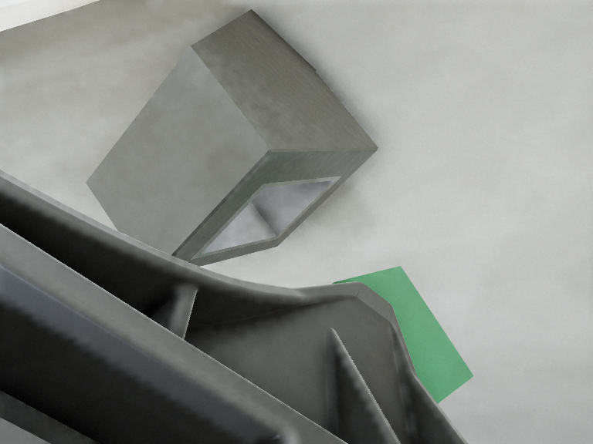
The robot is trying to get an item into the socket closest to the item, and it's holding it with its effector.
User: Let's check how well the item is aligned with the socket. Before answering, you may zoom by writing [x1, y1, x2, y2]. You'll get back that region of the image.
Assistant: [110, 94, 460, 444]
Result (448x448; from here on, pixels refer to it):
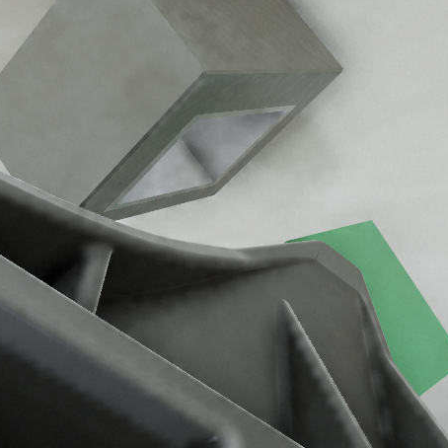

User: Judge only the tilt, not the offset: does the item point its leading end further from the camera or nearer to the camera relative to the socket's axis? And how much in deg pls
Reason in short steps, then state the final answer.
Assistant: If it were straight, the item would be seen about 83° from end-on
It's seen about 81° from end-on
Its rear end leans 83 - 81 = 2° nearer to the camera, so its leading end points further from the camera
Answer: further, 2°

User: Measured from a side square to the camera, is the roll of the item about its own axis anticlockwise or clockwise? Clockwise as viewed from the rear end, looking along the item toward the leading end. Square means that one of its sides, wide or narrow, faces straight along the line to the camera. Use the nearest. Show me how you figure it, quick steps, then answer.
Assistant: Across its leading end, its midline runs from (247, 293) to (333, 229)
Square to the camera, that would run from (236, 295) to (341, 230)
So it's rolled about 30° anticlockwise
Answer: anticlockwise

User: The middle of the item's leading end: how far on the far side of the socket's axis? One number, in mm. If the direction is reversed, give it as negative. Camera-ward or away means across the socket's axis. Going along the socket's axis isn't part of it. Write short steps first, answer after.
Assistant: Leading end at (289, 262), socket at (206, 155)
Gap along the axis ≈ 34.2 mm
Pushed straight in, it lands at (196, 138)
Its miss has a component of 19.0 px nearer to the camera
Scale that way ≈ 1.24 px/mm
Offset = 19.0 / 1.24 = 15.3 mm
Answer: -15.3

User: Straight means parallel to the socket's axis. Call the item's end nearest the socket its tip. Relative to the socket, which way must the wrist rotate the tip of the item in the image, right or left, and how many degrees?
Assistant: Left, 5 degrees

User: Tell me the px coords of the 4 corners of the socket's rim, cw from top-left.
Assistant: (197, 120), (287, 110), (213, 182), (116, 205)

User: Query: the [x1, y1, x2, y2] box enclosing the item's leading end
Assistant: [195, 219, 372, 310]

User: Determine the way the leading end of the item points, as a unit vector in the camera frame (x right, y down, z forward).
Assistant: [-0.51, -0.81, 0.29]

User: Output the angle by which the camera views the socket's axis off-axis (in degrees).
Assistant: 74°
